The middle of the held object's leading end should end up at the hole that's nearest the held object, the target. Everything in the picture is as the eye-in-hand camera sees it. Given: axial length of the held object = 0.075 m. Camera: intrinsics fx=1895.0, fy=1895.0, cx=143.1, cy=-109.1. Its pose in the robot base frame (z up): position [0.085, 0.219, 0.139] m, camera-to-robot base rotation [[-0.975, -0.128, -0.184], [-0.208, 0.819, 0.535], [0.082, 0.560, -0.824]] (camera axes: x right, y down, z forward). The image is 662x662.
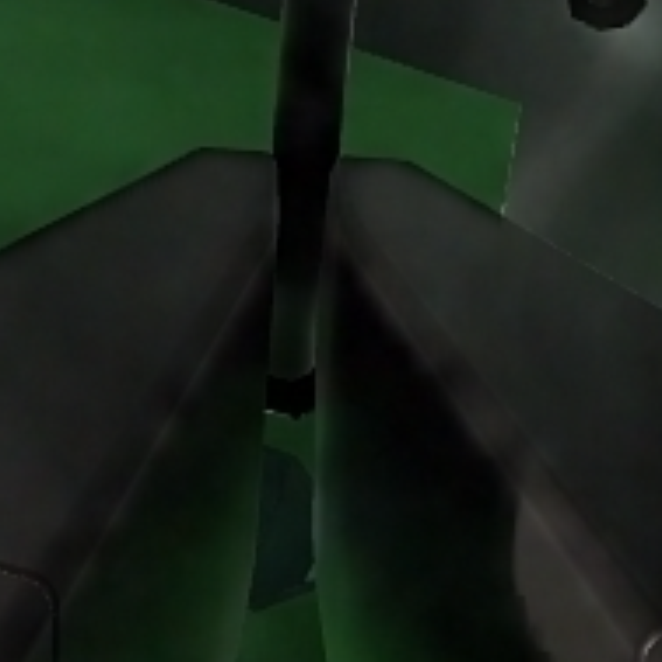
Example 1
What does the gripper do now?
Tilt the held object's back end 8 deg to the right and 13 deg away from the viewer, pivoting on its leading end. Then guide it straight in.

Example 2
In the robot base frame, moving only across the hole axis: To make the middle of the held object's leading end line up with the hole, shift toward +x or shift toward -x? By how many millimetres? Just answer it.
-x, 0.2 mm

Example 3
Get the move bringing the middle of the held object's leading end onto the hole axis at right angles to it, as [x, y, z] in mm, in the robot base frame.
[-0.2, 0.0, 0.1]

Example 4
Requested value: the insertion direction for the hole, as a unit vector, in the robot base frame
[0.00, 1.00, 0.00]

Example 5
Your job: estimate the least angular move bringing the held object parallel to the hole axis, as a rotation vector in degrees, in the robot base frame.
[9, 0, -13]
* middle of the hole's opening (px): [237, 516]
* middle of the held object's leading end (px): [285, 371]
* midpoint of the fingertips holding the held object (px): [310, 219]
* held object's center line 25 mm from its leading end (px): [314, 65]
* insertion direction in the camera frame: [-0.21, 0.82, 0.54]
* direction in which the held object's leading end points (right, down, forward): [0.00, 0.73, 0.68]
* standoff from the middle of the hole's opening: 12.2 mm
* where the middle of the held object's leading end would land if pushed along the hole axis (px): [233, 514]
